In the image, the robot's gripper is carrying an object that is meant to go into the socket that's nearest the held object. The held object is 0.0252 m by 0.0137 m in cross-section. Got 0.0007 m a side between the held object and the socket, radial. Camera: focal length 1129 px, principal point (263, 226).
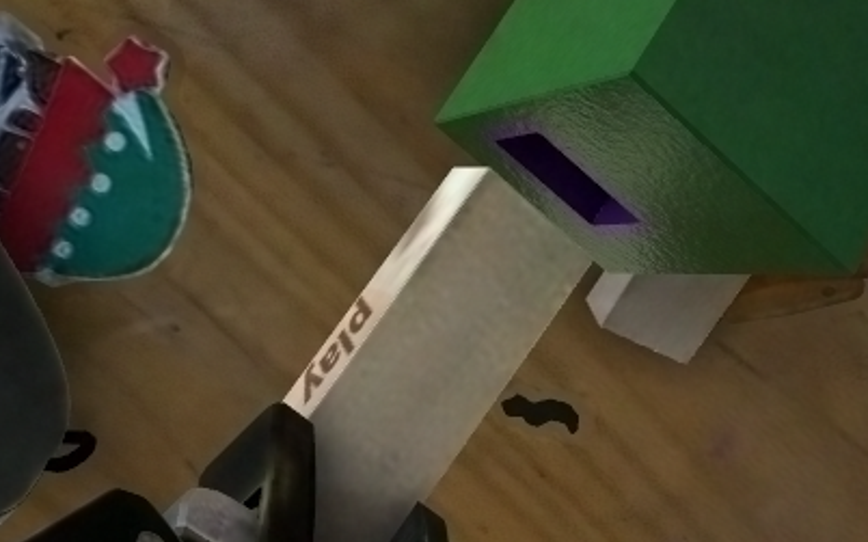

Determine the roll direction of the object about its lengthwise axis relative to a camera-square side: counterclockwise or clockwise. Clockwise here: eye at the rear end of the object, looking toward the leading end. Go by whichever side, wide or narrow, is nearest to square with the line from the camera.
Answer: Clockwise

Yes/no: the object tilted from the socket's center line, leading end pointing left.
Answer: No

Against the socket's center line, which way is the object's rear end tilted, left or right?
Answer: Left

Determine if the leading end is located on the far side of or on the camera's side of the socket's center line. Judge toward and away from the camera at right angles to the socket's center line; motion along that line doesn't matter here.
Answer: Camera's side

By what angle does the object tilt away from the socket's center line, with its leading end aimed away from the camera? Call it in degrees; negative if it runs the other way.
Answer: -5

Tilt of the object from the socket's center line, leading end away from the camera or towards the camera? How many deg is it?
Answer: Towards, 5 deg

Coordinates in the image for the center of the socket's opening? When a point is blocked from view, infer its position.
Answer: (566, 181)

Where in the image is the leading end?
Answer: (523, 211)

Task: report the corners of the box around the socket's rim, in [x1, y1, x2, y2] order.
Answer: [493, 131, 642, 225]

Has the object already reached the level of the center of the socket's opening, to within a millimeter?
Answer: No

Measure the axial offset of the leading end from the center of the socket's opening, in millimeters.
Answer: 14.7 mm

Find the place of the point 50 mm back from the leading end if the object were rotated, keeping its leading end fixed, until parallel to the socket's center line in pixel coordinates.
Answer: (364, 460)

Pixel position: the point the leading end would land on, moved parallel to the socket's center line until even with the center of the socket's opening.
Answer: (566, 144)
